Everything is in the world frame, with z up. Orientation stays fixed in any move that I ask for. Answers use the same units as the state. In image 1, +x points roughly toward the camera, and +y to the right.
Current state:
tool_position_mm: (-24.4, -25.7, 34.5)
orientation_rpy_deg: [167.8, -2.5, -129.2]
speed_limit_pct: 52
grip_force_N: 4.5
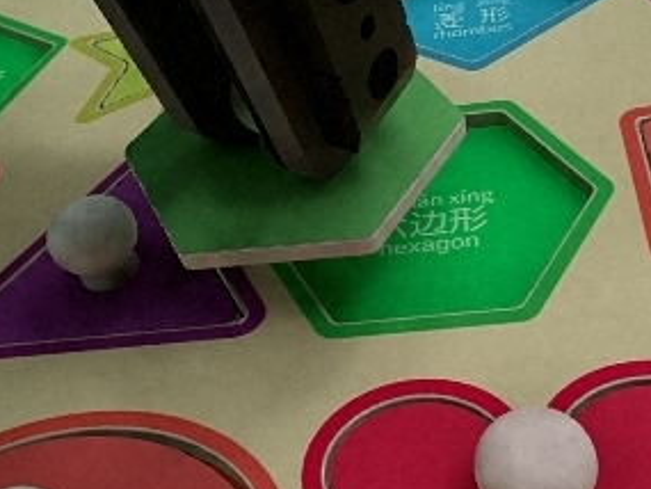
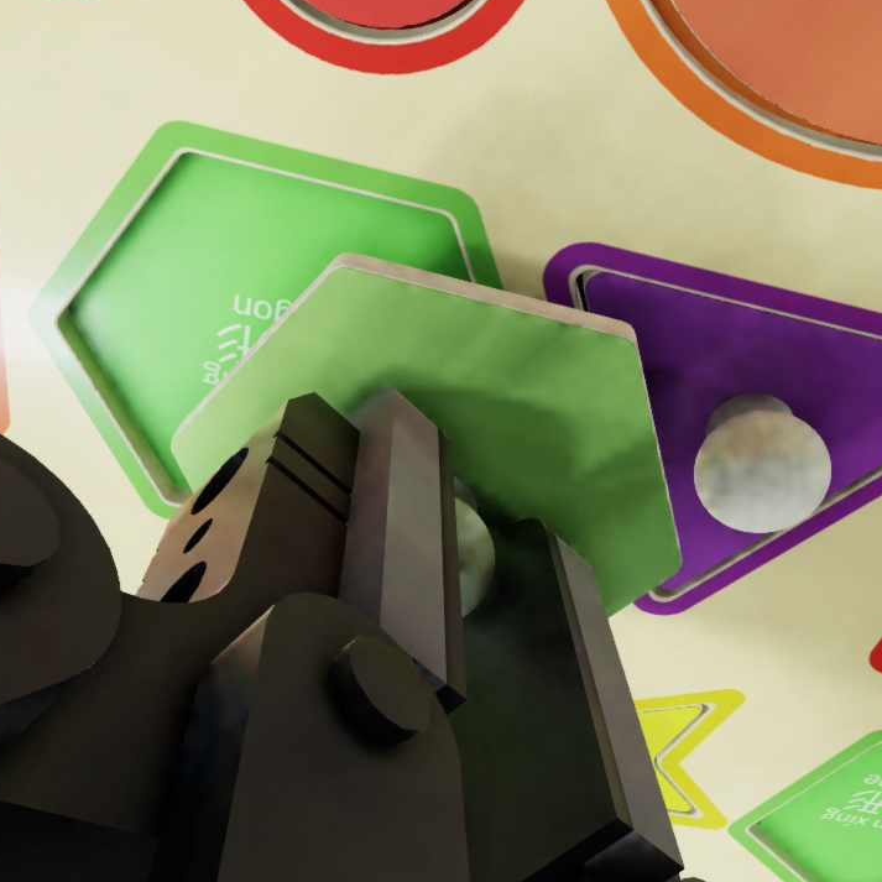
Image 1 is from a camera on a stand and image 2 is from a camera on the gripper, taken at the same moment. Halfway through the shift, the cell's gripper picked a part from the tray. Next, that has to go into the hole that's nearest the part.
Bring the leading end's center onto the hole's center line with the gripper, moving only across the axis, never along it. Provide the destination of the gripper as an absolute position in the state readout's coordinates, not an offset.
(-23.6, -8.5, 34.5)
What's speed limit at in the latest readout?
52%
